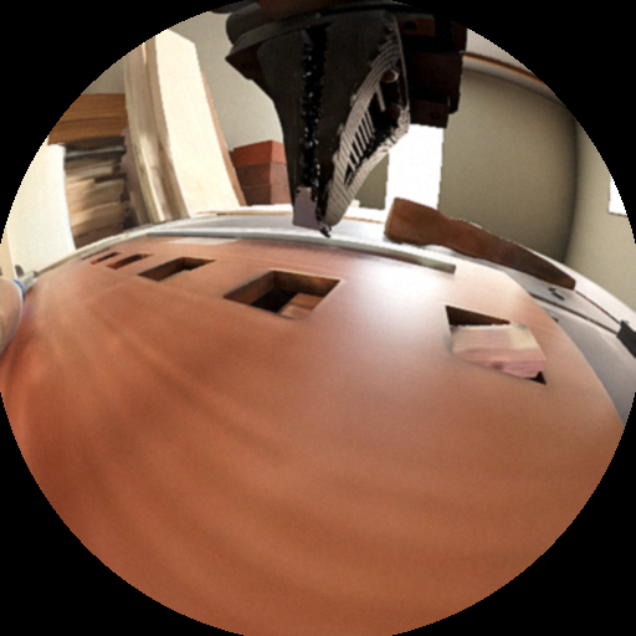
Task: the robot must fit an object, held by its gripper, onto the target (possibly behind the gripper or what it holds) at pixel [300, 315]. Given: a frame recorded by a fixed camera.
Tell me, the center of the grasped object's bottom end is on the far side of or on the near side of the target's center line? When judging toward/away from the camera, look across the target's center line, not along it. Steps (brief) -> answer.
Leading end at (312, 229), target at (300, 315)
Gap along the axis ≈ 29.9 mm
Pushed straight on, it lands at (310, 306)
Its miss has a component of 8.7 px to the far side
Scale that way ≈ 1.26 px/mm
Offset = 8.7 / 1.26 = 6.9 mm
So: Far side

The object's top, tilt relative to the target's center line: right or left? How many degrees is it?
Right, 5 deg

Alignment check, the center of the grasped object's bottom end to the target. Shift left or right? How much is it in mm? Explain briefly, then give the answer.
Leading end at (312, 229), target at (300, 315)
Gap along the axis ≈ 29.9 mm
Pushed straight on, it lands at (310, 306)
Its miss has a component of 8.9 px right
Scale that way ≈ 2.67 px/mm
Offset = 8.9 / 2.67 = 3.3 mm
So: Left, 3.3 mm

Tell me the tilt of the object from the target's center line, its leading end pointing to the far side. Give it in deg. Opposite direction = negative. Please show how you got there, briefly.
If it were straight, the object would be seen about 83° from end-on
It's seen about 93° from end-on
Its top leans 93 - 83 = 10° to the far side, so its leading end points to the near side
So: -10
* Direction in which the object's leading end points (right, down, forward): [-0.13, 0.94, 0.32]
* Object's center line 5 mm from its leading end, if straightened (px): (313, 214)
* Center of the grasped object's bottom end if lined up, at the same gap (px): (302, 231)
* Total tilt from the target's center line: 12 deg
